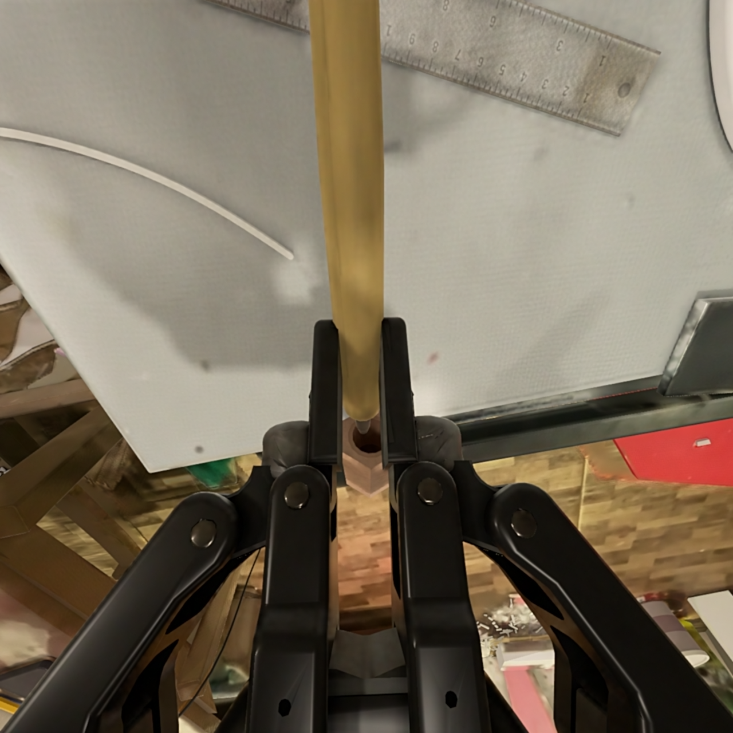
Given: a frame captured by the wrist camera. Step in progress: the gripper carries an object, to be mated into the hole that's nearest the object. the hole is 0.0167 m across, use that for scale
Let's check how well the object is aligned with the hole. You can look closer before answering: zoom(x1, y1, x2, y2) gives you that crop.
zoom(280, 360, 460, 540)
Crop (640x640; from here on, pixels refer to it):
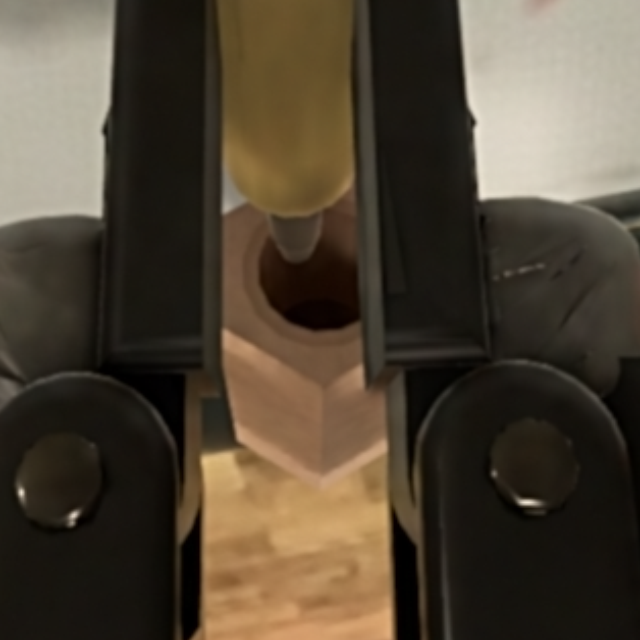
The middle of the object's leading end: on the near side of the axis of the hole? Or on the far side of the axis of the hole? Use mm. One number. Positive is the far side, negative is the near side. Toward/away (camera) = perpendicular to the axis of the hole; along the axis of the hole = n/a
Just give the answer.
-2.4
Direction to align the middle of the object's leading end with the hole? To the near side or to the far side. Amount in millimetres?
2.4 mm to the far side
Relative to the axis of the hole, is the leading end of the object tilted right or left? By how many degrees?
1° right
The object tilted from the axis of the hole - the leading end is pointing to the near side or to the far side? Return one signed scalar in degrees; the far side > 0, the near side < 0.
-4
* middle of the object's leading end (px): (296, 249)
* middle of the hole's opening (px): (322, 268)
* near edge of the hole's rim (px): (323, 332)
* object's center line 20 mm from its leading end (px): (292, 159)
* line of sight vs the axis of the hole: 23°
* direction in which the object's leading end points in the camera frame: [0.01, 0.63, 0.78]
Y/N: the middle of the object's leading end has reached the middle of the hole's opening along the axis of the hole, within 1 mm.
no
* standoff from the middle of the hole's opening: 11.4 mm
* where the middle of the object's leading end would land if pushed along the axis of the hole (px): (297, 286)
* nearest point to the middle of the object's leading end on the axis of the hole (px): (323, 230)
